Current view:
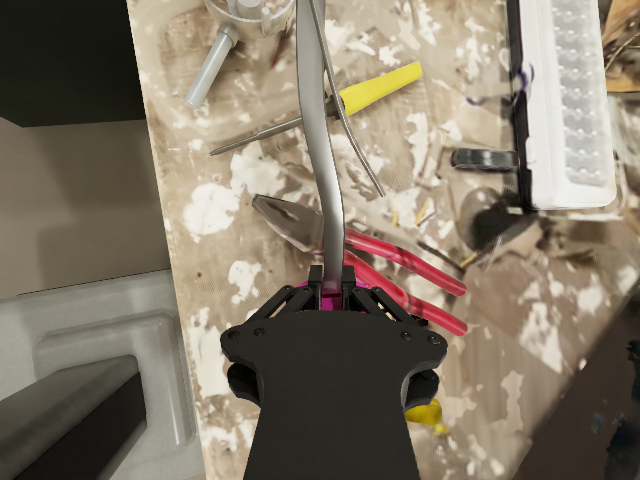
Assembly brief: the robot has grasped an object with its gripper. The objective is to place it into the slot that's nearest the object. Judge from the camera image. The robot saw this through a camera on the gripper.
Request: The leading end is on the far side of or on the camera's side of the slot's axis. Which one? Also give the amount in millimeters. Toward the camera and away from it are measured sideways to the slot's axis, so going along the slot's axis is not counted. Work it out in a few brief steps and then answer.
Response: Leading end at (332, 291), slot at (332, 295)
Gap along the axis ≈ 5.5 mm
Pushed straight in, it lands at (332, 298)
Its miss has a component of 3.2 px towards the camera
Scale that way ≈ 0.82 px/mm
Offset = 3.2 / 0.82 = 3.9 mm
Answer: Camera's side, 3.9 mm

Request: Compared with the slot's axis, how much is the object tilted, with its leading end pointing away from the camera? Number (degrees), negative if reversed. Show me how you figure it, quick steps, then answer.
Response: If it were straight, the object would be seen about 60° from end-on
It's seen about 52° from end-on
Its back end leans 60 - 52 = 8° towards the camera, so its leading end points away from the camera
Answer: 8

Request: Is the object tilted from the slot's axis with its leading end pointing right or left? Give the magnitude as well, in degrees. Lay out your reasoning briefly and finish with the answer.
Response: Leading end at (332, 291)
50 mm back along its center line: (327, 218)
If it were straight, that would be at (333, 215)
The difference has a component of 5.1 px left
At about 1.76 px/mm, that's 5.1 / 1.76 = 2.9 mm
Its back end leans asin(2.9 / 50) = 3° that way, so its leading end points right
Answer: Right, 3°

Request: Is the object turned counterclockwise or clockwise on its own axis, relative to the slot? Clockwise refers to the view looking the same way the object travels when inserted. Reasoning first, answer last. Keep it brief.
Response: Across its leading end, its midline runs from (323, 291) to (341, 291)
Matched to the slot, that would run from (323, 292) to (341, 289)
So it's rolled about 14° clockwise
Answer: Clockwise

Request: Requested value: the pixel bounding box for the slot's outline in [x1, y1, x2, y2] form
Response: [321, 293, 343, 298]

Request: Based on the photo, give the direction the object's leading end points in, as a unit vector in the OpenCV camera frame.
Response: [0.07, 0.89, 0.44]

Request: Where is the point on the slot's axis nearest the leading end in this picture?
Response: (332, 288)
